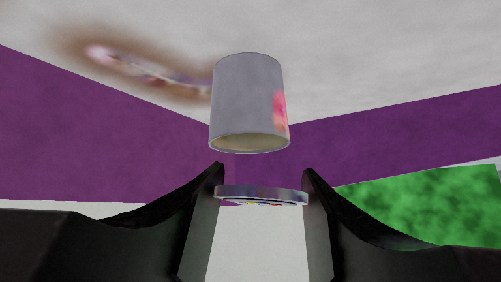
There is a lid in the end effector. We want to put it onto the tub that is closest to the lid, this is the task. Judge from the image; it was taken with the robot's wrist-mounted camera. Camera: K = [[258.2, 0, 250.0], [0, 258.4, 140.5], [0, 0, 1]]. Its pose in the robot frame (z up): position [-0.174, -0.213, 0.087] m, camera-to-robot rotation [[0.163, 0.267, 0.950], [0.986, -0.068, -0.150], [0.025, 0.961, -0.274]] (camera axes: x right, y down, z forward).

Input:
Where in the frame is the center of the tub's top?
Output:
[249, 144]
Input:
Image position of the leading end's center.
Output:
[260, 191]
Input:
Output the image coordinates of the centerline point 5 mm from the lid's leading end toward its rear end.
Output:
[259, 201]
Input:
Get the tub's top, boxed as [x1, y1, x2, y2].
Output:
[223, 137, 275, 151]
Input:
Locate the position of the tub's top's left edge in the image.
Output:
[223, 145]
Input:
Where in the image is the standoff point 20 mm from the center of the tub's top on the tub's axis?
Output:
[250, 182]
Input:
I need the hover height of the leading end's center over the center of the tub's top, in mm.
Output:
25
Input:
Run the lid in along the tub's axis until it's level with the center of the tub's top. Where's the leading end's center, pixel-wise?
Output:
[258, 144]
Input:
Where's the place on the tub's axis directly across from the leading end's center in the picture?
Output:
[250, 191]
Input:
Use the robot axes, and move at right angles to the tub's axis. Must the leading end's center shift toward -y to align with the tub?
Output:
yes
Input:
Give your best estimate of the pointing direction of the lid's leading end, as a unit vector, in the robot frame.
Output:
[0.02, 0.10, -1.00]
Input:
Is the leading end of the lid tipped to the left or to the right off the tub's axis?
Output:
right
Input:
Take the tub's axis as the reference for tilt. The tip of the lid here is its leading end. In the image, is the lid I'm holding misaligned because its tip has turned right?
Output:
Yes
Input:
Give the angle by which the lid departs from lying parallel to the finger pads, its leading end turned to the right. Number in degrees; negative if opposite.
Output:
0
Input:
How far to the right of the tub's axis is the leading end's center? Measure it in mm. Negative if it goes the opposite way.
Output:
+5
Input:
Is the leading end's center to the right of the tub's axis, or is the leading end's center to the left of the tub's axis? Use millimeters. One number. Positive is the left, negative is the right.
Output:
-5
